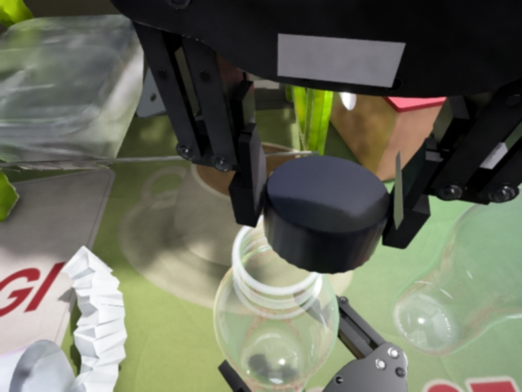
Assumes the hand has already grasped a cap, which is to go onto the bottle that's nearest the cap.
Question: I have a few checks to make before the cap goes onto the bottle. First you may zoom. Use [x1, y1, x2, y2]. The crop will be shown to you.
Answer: [190, 72, 510, 392]
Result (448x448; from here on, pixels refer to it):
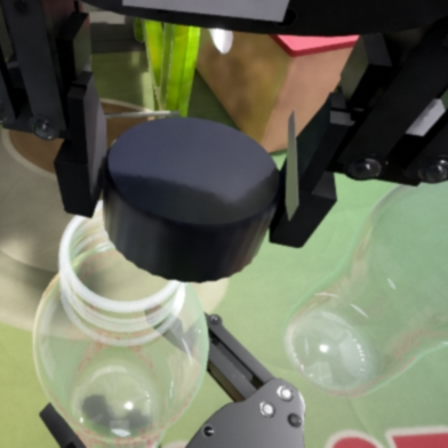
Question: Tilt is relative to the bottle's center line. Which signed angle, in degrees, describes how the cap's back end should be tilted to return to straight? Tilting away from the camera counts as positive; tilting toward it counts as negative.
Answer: -10°
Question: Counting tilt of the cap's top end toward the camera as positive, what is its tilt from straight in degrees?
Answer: -10°
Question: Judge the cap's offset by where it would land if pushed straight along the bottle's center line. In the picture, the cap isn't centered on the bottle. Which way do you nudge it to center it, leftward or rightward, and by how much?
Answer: Leftward, 13.7 mm
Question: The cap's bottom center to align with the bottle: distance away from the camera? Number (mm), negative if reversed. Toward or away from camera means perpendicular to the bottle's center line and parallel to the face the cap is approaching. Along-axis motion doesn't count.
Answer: -8.2
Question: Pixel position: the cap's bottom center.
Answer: [181, 216]
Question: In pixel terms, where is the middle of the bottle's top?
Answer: [123, 246]
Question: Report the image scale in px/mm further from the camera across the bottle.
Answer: 3.4
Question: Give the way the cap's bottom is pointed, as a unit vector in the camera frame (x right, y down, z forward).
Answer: [-0.01, 0.76, 0.65]
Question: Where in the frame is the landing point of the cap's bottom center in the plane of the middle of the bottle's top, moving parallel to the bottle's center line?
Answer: [178, 227]
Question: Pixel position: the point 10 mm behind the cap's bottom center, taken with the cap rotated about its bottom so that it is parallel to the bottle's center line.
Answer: [186, 192]
